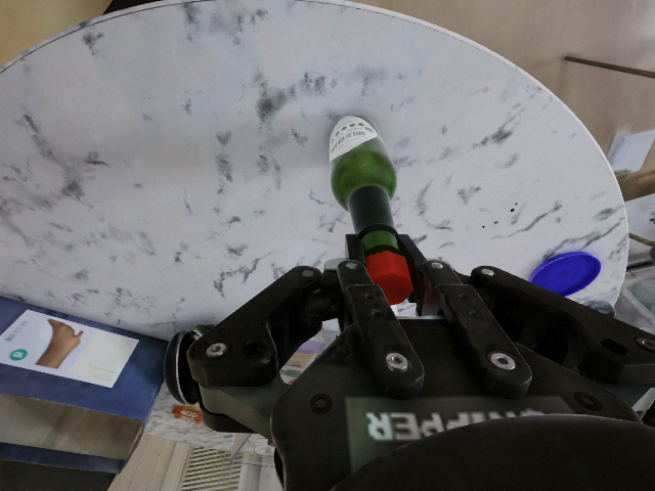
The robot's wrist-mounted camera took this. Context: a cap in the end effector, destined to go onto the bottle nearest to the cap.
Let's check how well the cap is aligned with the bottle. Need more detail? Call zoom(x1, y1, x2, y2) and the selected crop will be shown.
zoom(340, 190, 450, 300)
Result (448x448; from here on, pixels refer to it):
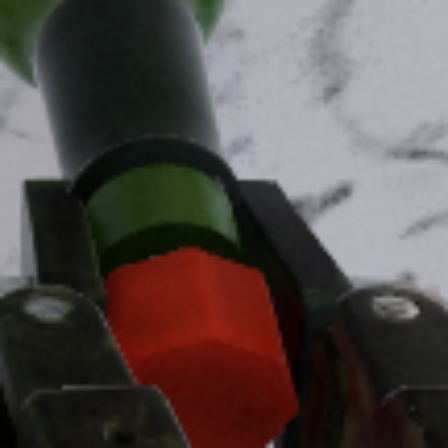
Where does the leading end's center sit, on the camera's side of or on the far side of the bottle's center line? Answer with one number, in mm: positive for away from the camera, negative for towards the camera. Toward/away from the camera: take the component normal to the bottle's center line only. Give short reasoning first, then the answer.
Leading end at [176, 325], bottle at [167, 285]
Gap along the axis ≈ 4.8 mm
Pushed straight on, it lands at [170, 298]
Its miss has a component of 12.9 px away from the camera
Scale that way ≈ 5.89 px/mm
Offset = 12.9 / 5.89 = 2.2 mm
=> 2.2
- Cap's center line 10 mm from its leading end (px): [189, 384]
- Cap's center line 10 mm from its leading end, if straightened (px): [189, 385]
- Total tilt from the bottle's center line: 1°
